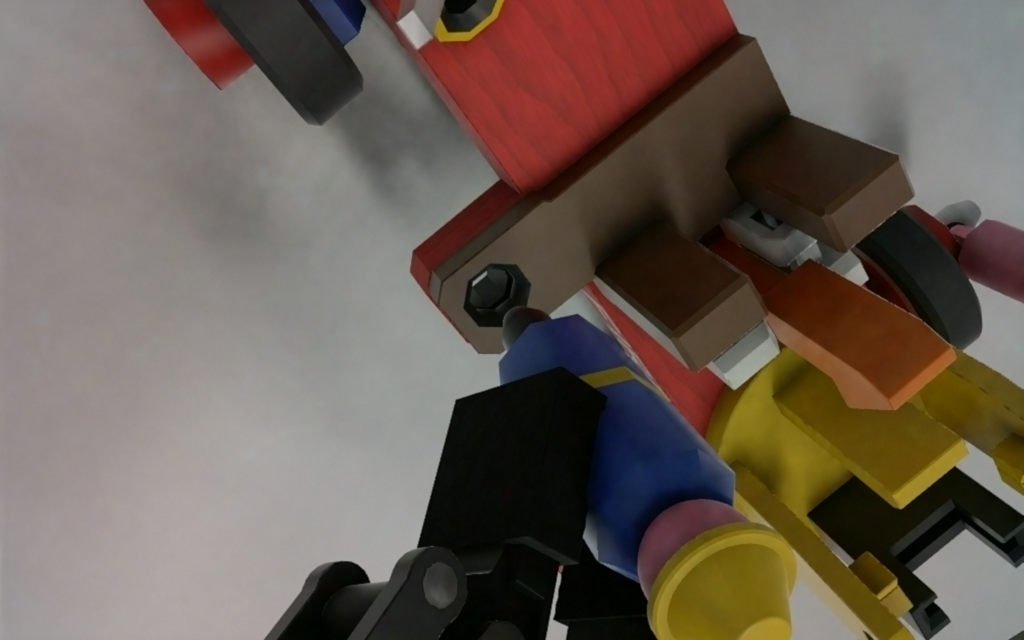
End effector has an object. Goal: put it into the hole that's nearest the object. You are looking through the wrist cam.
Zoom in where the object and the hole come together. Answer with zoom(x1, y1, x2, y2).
zoom(310, 170, 590, 450)
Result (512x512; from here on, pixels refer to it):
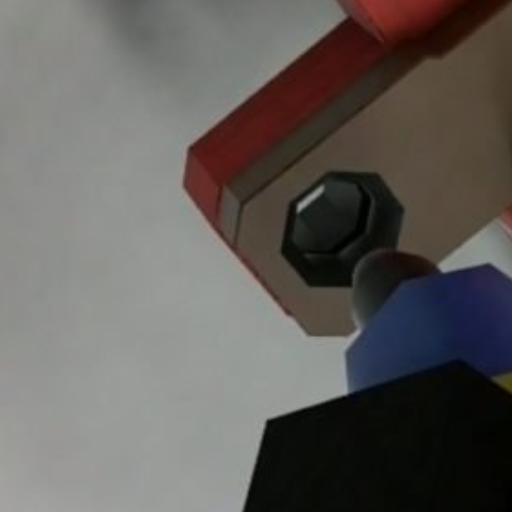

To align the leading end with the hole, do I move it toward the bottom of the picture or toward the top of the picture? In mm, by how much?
Down, 7 mm

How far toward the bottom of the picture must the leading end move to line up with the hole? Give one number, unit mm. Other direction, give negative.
7

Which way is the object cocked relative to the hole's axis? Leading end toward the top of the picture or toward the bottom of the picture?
Up

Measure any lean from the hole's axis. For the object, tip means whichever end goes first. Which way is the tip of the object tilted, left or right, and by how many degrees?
Right, 2 degrees

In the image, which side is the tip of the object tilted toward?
Right

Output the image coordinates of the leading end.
[379, 272]

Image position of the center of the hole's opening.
[342, 230]

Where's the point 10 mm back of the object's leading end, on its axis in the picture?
[421, 328]

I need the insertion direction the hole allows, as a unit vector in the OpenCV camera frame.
[-0.34, -0.40, 0.85]

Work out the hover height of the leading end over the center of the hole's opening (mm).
24 mm

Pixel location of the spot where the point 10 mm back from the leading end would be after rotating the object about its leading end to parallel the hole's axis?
[425, 325]

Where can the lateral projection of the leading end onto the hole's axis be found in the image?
[436, 338]

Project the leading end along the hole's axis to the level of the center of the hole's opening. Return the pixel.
[289, 170]
